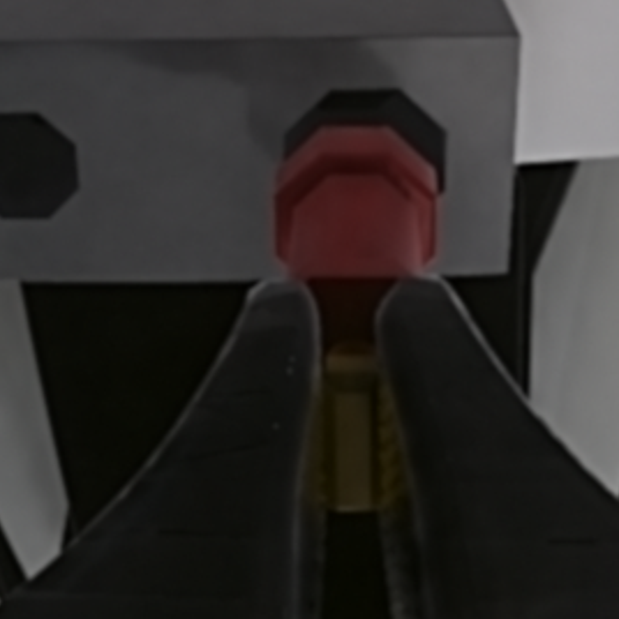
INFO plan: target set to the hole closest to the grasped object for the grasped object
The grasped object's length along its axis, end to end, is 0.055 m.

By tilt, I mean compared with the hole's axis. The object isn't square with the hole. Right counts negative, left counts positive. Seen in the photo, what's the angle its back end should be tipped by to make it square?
-3°
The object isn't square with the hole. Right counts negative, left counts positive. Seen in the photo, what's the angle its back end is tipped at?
3°
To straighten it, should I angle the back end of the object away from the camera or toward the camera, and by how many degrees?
Away from the camera, 5 degrees
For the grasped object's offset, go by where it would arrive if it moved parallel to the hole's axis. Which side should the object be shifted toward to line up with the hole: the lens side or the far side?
the far side
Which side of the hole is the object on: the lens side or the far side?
the lens side
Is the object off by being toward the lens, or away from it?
Toward the lens, 2.2 mm.
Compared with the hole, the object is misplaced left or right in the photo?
Left
